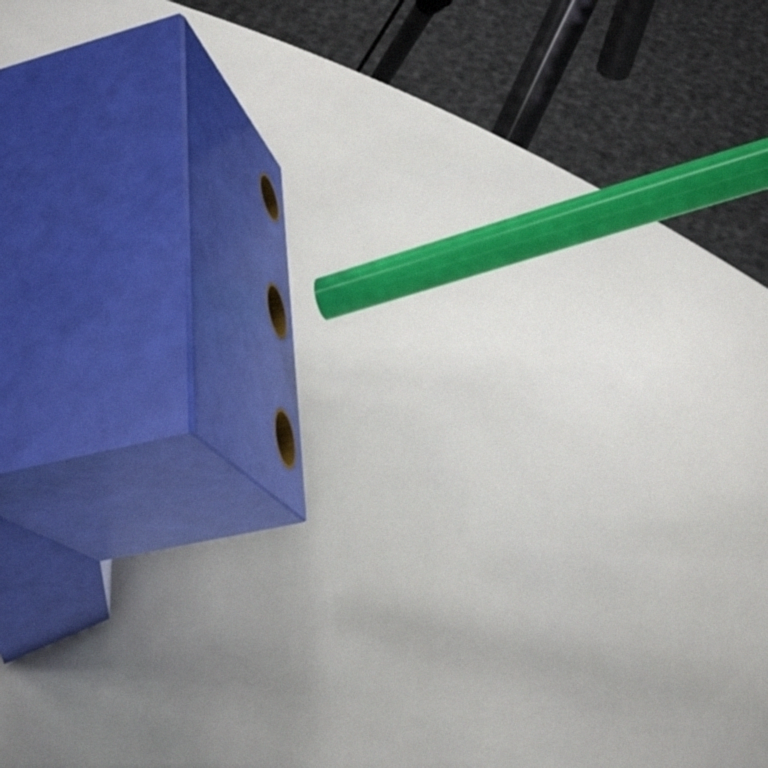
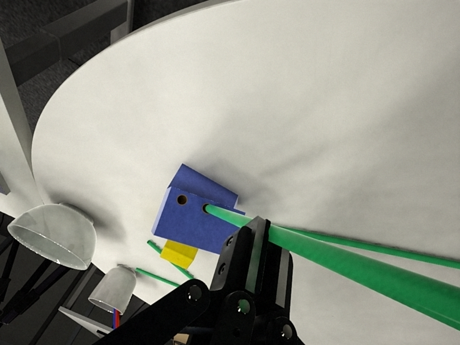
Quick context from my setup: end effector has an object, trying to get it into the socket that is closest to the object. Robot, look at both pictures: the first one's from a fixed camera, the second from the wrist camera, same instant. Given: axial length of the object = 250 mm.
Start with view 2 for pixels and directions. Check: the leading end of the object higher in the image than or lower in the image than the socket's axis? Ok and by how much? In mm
0.0 mm
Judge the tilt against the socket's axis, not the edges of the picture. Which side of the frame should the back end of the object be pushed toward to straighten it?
Right
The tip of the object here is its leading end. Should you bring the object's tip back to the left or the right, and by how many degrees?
The left, 2°
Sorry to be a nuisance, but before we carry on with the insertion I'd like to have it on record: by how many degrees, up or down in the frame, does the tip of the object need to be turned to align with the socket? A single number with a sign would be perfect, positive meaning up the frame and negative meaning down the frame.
-5°
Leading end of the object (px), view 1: [322, 299]
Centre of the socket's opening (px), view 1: [276, 310]
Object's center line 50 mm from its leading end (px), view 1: [576, 224]
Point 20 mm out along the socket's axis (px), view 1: [374, 287]
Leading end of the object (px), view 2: [209, 208]
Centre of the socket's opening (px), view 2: [207, 208]
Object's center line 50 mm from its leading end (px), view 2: [224, 214]
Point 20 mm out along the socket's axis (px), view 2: [212, 208]
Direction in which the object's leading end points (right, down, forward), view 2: [-0.30, 0.04, 0.95]
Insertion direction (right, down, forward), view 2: [-0.33, 0.12, 0.94]
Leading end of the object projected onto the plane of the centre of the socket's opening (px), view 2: [207, 208]
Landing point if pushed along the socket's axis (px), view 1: [276, 310]
